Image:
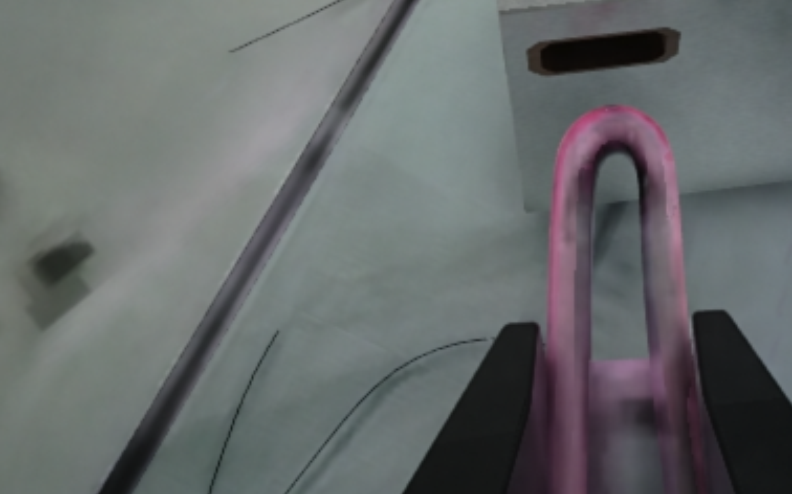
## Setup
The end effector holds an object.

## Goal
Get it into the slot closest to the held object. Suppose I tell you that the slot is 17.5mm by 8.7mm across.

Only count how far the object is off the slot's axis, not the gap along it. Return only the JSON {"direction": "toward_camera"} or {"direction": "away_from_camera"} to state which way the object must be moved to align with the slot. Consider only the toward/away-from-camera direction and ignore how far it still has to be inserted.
{"direction": "toward_camera"}

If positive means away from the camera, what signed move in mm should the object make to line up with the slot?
-2 mm

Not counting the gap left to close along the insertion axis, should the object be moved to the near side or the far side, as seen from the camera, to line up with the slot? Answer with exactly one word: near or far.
near

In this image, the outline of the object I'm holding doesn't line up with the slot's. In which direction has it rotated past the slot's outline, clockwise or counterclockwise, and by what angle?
Counterclockwise, 5°.

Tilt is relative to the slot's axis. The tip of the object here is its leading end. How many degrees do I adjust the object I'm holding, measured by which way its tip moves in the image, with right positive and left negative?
-6°

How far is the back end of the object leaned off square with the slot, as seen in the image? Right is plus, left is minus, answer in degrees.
-6°

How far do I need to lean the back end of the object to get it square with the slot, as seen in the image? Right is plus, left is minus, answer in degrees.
6°

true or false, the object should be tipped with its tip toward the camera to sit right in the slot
true
